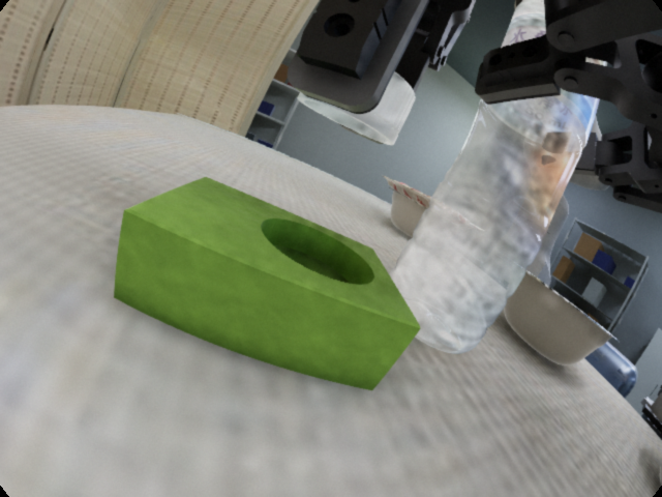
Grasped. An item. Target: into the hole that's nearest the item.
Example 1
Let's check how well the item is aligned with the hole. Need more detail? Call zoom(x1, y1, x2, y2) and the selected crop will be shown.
zoom(170, 70, 510, 410)
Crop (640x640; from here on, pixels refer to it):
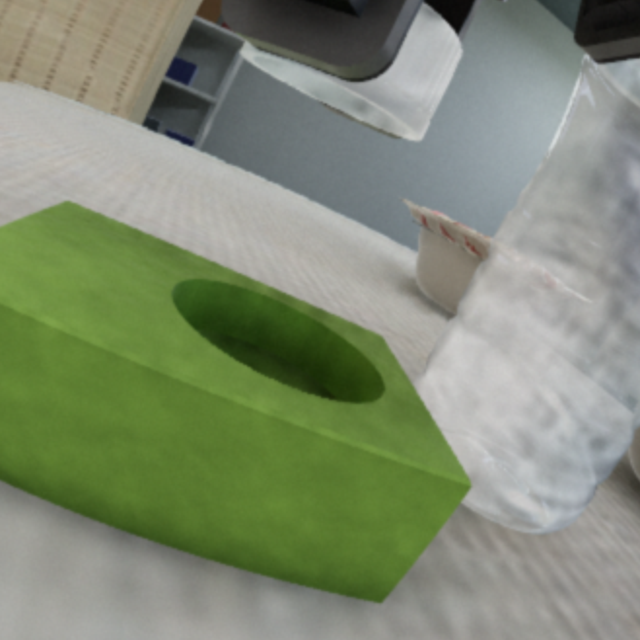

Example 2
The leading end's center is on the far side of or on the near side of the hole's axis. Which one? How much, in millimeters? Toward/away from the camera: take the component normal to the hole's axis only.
5 mm to the far side

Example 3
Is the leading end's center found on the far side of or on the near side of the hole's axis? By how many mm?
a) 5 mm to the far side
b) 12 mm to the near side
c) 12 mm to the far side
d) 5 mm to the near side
a

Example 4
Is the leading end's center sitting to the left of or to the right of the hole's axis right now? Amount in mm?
9 mm left

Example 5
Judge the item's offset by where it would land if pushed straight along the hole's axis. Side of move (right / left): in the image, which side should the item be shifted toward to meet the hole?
Right

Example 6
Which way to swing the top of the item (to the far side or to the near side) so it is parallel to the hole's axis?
Far side

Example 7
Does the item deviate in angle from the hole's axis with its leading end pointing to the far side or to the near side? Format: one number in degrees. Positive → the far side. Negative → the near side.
2
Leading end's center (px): [330, 95]
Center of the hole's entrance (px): [281, 334]
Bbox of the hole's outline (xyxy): [171, 279, 384, 403]
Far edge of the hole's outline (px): [289, 305]
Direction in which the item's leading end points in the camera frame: [-0.44, 0.84, 0.31]
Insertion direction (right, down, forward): [-0.44, 0.85, 0.29]
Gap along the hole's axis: 36 mm
